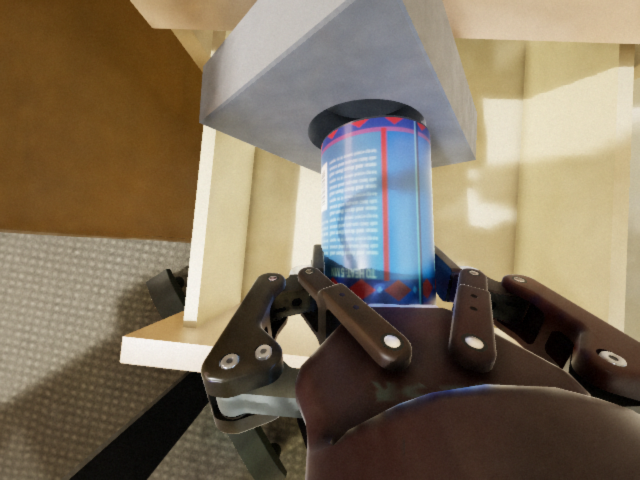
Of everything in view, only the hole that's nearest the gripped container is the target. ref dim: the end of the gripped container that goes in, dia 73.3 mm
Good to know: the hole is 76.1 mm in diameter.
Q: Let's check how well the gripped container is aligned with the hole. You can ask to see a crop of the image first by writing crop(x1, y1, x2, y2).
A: crop(250, 40, 560, 350)
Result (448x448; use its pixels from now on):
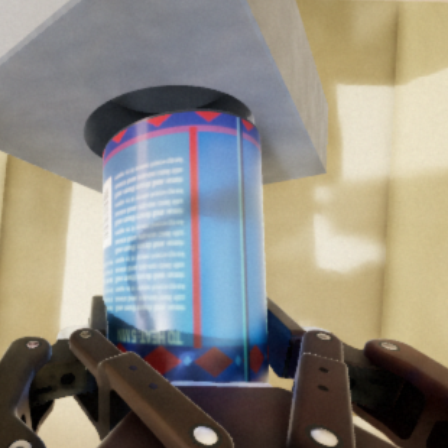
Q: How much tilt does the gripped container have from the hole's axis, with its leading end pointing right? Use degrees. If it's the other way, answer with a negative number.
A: -3.3
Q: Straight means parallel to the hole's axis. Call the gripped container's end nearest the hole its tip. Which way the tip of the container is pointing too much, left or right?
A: It points too much to the left.
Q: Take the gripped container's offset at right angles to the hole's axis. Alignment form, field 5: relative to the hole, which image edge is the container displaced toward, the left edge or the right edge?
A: Right edge
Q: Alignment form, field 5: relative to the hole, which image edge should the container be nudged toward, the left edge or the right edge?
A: Left edge
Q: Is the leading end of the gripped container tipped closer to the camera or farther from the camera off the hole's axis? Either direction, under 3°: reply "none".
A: none
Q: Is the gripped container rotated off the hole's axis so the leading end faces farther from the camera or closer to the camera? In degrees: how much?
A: farther, 1.5°
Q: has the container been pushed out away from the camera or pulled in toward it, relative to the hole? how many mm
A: pushed out away from the camera, 9.7 mm
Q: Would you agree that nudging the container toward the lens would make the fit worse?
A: No
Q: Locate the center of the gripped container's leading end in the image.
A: (177, 153)
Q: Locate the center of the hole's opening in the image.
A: (164, 138)
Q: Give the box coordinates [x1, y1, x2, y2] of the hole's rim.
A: [83, 85, 254, 171]
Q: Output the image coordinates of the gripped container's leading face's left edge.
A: (104, 159)
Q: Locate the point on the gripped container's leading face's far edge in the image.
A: (175, 182)
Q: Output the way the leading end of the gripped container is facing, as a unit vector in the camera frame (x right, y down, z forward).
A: [0.00, -1.00, 0.07]
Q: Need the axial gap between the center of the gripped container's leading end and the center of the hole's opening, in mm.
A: 2.6 mm
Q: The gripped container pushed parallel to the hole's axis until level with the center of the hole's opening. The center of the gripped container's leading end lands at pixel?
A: (177, 148)
